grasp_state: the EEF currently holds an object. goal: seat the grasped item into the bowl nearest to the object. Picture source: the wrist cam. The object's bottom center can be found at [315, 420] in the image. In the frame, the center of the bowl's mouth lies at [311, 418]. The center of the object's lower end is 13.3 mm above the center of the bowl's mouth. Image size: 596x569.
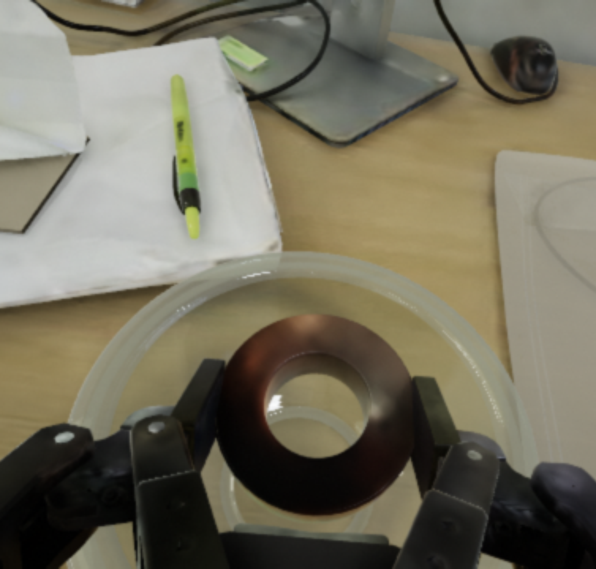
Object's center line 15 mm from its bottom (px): [316, 406]
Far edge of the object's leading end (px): [331, 338]
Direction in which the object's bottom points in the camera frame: [-0.06, 0.55, 0.83]
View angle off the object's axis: 17°
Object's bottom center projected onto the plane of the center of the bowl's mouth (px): [312, 434]

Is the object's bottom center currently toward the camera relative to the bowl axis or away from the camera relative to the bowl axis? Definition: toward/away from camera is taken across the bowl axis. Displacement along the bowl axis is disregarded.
Toward

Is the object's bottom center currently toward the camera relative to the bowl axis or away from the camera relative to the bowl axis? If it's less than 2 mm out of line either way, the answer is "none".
Toward

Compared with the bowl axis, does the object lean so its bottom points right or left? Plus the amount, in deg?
Right, 1°

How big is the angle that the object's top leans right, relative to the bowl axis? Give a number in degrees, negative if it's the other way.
-1

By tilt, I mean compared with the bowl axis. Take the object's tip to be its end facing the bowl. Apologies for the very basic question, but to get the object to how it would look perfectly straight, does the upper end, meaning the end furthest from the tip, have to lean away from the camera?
Yes

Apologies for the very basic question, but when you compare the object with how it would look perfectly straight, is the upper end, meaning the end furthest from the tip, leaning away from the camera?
No

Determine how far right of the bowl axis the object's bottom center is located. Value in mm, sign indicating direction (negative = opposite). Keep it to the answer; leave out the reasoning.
1.6
